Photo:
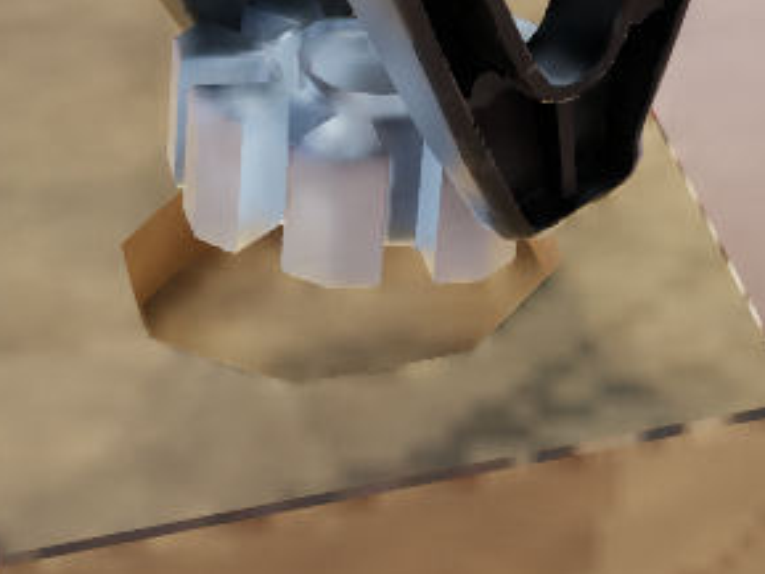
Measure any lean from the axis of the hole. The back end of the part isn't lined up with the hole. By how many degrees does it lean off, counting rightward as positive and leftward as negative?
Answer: +9°
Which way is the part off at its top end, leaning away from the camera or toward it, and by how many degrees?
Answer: Away from the camera, 4°
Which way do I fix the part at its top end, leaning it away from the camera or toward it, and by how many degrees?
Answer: Toward the camera, 4°
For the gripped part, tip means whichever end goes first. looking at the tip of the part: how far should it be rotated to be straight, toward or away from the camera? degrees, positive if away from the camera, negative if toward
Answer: +4°
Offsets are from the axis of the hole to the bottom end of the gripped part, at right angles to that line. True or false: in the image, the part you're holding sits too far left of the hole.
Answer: False
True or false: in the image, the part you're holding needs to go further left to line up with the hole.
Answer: True
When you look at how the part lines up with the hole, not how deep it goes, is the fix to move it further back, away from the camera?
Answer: Yes
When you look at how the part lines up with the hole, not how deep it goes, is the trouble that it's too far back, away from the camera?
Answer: No
